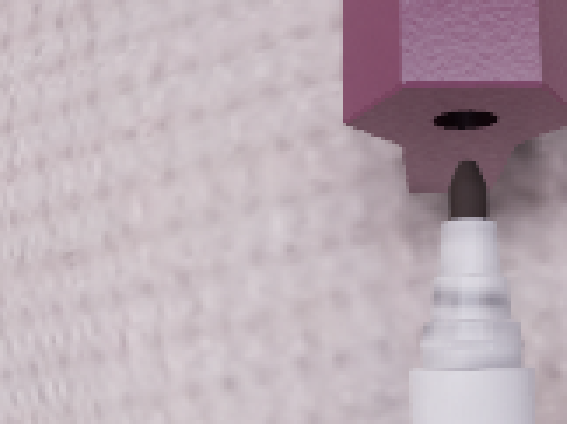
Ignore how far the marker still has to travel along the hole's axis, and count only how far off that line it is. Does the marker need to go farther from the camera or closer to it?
Farther from the camera, by 2.5 mm.
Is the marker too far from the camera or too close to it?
Too close to the camera, by 2.5 mm.
